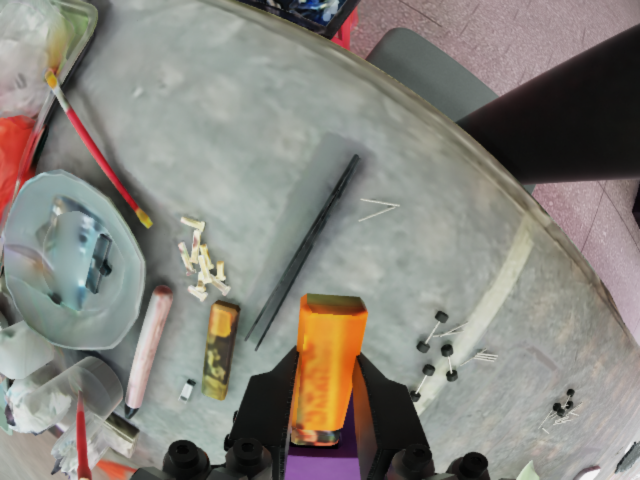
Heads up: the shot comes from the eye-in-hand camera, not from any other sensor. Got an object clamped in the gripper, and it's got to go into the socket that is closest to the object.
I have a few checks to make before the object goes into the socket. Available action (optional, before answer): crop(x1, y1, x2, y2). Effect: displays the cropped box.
crop(200, 250, 430, 480)
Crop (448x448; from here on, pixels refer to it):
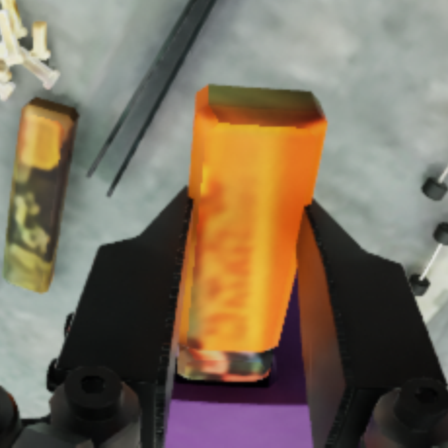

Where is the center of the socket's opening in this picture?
[222, 367]

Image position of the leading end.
[221, 369]

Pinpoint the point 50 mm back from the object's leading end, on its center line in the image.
[243, 233]

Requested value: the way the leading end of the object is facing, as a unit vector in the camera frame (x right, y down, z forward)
[-0.10, 0.96, 0.27]

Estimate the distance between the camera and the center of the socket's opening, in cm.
16.4 cm

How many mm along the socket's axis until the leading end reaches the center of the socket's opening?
2 mm

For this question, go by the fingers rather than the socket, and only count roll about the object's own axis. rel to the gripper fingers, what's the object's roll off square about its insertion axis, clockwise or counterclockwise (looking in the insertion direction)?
counterclockwise

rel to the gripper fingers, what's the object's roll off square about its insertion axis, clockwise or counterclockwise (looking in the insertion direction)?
counterclockwise

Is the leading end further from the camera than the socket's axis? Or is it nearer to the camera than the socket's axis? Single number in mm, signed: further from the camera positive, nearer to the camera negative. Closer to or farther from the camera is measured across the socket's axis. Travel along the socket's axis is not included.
-2

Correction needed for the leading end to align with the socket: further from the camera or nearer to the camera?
further

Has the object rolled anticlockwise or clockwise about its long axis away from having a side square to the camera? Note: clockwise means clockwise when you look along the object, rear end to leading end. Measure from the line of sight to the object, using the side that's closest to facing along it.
anticlockwise

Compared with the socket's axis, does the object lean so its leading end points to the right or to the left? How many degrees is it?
left, 1 deg

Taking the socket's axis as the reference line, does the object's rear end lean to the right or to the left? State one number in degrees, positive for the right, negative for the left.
1

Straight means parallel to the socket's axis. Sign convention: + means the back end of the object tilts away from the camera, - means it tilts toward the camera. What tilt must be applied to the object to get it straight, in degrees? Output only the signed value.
+10
